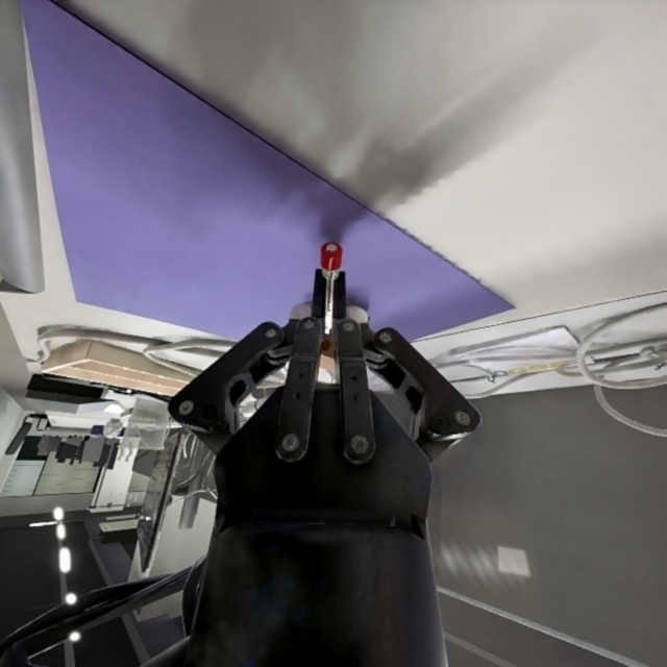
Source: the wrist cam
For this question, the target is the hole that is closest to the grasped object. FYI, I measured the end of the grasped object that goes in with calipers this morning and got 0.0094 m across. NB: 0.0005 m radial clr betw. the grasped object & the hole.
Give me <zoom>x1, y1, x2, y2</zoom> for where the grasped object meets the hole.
<zoom>260, 270, 370, 380</zoom>
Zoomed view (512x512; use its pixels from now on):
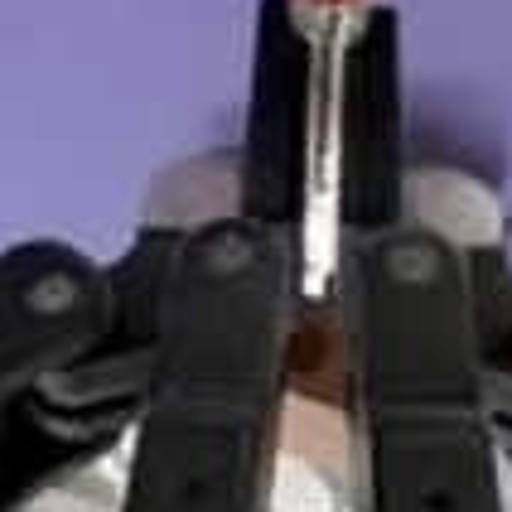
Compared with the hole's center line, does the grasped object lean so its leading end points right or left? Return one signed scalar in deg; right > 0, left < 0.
9
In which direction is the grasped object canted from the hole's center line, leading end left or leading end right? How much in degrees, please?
9° right
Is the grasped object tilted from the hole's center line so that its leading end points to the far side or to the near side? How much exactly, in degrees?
9° to the near side
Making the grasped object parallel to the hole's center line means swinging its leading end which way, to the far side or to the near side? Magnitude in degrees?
9° to the far side
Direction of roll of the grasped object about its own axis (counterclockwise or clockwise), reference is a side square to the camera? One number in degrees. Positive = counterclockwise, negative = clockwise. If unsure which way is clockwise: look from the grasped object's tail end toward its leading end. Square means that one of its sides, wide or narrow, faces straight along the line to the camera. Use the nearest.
-17
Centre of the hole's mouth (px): [304, 348]
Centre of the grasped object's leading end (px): [314, 292]
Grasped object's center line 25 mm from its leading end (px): [319, 199]
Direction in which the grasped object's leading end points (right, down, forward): [-0.05, 0.55, 0.83]
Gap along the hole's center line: 26.5 mm
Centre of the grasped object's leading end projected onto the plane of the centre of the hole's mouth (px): [295, 346]
